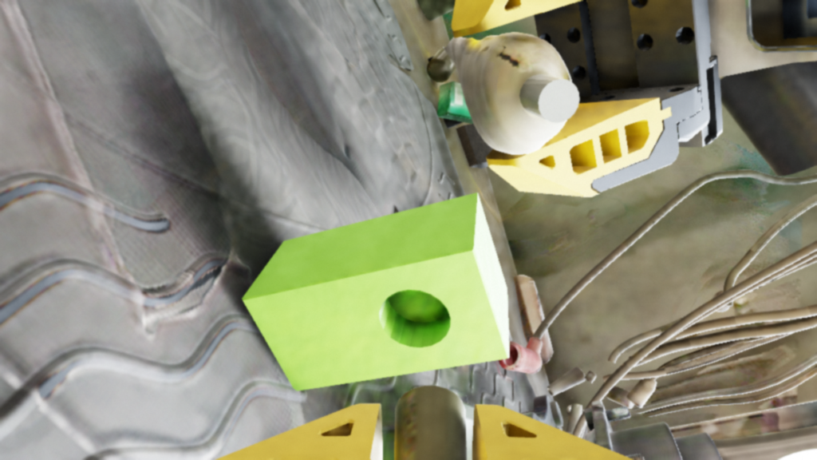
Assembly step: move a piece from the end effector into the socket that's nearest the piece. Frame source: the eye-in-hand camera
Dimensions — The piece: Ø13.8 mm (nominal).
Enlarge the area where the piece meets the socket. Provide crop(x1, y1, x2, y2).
crop(270, 160, 570, 460)
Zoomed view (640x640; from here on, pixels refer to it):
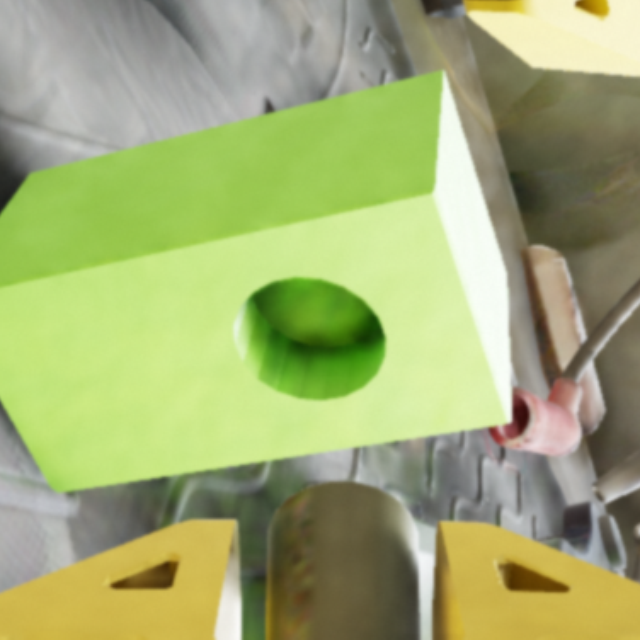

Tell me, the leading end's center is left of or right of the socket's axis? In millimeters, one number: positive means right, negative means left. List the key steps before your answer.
Leading end at x=342, y=534, socket at x=309, y=340
Gap along the axis ≈ 34.5 mm
Pushed straight in, it lands at x=374, y=310
Its miss has a component of 58.7 px right
Scale that way ≈ 8.23 px/mm
Offset = 58.7 / 8.23 = 7.1 mm
So: 7.1

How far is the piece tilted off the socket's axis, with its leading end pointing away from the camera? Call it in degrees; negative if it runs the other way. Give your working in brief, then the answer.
Leading end at x=342, y=534
10 mm back along its center line: x=343, y=625
If it were straight, that would be at x=329, y=627
The difference has a component of 4.1 px towards the camera
At about 7.82 px/mm, that's 4.1 / 7.82 = 0.5 mm
Its tail end leans asin(0.5 / 10) = 3° that way, so its leading end points away from the camera
So: 3

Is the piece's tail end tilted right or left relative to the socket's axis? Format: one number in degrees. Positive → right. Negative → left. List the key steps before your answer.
Leading end at x=342, y=534
10 mm back along its center line: x=343, y=625
If it were straight, that would be at x=329, y=627
The difference has a component of 13.1 px right
At about 11.89 px/mm, that's 13.1 / 11.89 = 1.1 mm
Its tail end leans asin(1.1 / 10) = 6° that way, so its leading end points left
So: 6

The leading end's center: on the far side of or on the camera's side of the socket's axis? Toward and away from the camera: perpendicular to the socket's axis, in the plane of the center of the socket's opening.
camera's side

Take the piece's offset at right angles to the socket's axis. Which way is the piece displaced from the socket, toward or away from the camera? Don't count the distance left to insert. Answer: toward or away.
toward
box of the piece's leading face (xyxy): [268, 478, 416, 588]
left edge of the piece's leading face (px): x=267, y=525
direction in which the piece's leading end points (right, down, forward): [0.03, -0.44, 0.89]
